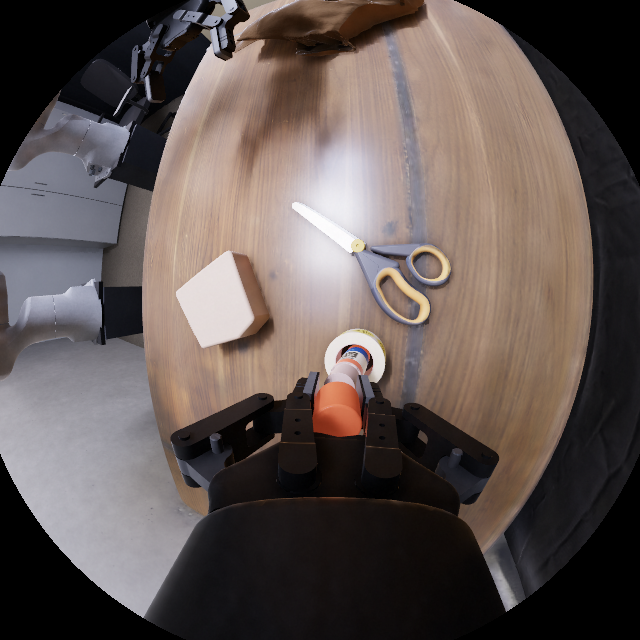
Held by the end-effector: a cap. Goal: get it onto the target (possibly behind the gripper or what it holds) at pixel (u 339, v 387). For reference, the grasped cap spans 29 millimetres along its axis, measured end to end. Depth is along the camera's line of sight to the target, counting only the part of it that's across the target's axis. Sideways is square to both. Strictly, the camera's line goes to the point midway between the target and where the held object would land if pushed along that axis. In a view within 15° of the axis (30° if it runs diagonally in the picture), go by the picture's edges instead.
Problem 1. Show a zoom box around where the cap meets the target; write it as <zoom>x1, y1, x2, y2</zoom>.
<zoom>280, 350, 380, 450</zoom>
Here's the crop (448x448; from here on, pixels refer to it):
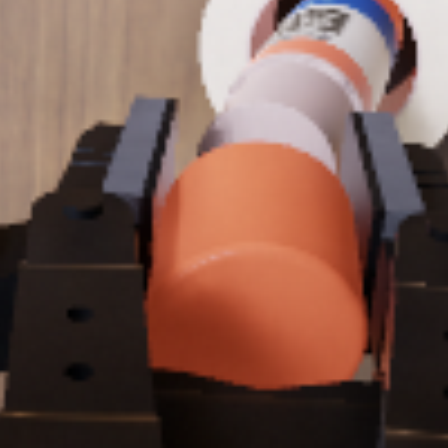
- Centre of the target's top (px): [265, 169]
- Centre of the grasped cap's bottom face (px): [257, 226]
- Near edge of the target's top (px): [298, 111]
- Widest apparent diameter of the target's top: 143 px
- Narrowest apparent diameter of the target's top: 129 px
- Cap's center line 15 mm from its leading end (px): [255, 282]
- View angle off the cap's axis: 29 degrees
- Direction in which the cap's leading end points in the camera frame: [0.08, -0.17, 0.98]
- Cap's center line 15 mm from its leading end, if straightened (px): [230, 273]
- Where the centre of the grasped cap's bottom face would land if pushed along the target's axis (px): [295, 157]

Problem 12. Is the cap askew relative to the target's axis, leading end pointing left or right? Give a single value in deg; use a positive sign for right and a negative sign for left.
-13

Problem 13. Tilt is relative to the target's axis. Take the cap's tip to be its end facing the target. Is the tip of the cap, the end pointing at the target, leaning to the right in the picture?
No

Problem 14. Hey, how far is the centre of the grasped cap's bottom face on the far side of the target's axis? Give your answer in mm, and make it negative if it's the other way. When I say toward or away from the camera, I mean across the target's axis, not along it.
-4.7

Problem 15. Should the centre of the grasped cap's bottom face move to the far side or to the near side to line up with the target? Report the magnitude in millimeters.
4.7 mm to the far side
